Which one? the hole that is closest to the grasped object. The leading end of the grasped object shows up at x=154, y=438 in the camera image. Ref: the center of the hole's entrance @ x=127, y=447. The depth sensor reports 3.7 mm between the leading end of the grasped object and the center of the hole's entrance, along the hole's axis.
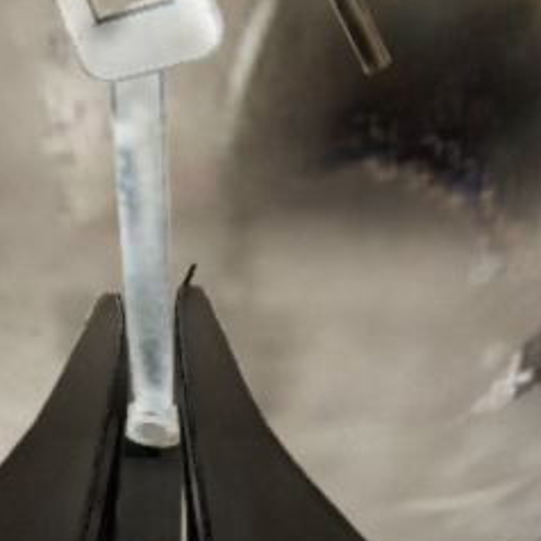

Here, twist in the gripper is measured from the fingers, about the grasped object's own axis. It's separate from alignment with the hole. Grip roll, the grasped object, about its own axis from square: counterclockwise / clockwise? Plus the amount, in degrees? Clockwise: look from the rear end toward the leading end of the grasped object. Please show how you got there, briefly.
Across its leading end, its midline runs from x=135, y=436 to x=174, y=440
Square in the fingers, that would run from x=134, y=438 to x=174, y=438
So it's rolled about 9° clockwise
Answer: clockwise, 9°
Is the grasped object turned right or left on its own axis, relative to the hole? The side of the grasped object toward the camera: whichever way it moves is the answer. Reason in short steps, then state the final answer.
Across its leading end, its midline runs from x=135, y=436 to x=174, y=440
Matched to the hole, that would run from x=134, y=438 to x=174, y=439
So it's rolled about 7° left
Answer: left
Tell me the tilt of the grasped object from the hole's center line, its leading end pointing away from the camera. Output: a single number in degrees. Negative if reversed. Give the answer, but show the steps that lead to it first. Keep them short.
If it were straight, the grasped object would be seen about 28° from end-on
It's seen about 31° from end-on
Its rear end leans 31 - 28 = 3° away from the camera, so its leading end points toward the camera
Answer: -3
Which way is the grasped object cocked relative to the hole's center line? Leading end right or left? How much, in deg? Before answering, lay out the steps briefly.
Leading end at x=154, y=438
50 mm back along its center line: x=146, y=276
If it were straight, that would be at x=135, y=289
The difference has a component of 12.8 px right
At about 6.6 px/mm, that's 12.8 / 6.6 = 1.9 mm
Its rear end leans asin(1.9 / 50) = 2° that way, so its leading end points left
Answer: left, 2°
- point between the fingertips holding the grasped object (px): x=151, y=310
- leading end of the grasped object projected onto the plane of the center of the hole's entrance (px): x=155, y=446
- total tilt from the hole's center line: 4°
